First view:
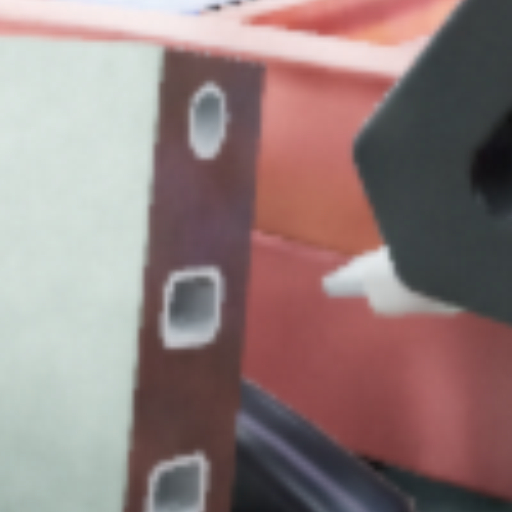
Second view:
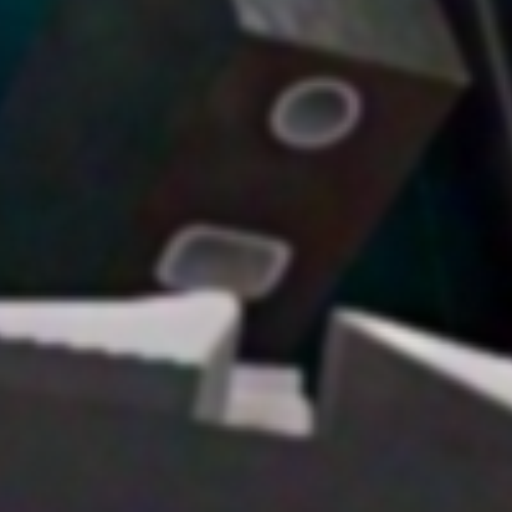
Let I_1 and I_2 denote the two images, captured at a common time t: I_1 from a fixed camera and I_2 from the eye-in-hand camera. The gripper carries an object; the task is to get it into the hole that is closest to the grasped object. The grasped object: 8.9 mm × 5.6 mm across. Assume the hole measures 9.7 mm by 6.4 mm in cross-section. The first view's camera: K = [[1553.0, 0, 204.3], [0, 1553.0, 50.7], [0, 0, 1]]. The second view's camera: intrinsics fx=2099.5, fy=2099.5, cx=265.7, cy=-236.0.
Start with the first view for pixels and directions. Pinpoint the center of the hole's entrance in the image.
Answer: (192, 307)
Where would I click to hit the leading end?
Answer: (344, 275)
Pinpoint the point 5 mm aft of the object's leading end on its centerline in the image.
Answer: (382, 273)
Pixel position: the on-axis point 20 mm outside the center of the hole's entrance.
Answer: (369, 333)
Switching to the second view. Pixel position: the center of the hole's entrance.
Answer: (223, 263)
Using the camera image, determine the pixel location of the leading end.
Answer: (259, 373)
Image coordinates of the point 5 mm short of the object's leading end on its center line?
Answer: (257, 409)
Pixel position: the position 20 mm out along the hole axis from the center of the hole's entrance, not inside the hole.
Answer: (266, 438)
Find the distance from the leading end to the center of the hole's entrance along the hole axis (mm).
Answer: 18 mm
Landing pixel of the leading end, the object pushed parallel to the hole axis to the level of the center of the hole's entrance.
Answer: (220, 216)
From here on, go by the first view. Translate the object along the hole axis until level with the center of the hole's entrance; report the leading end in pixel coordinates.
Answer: (182, 254)
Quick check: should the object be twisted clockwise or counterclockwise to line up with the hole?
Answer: clockwise
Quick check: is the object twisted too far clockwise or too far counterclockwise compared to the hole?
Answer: counterclockwise
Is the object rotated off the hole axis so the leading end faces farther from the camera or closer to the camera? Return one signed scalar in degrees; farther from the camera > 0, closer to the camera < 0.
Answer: 20
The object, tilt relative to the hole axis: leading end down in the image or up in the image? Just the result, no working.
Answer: Down
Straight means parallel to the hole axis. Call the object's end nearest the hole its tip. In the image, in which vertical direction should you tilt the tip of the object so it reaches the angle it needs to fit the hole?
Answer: Up
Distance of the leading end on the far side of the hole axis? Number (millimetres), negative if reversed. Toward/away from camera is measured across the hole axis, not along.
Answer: -4
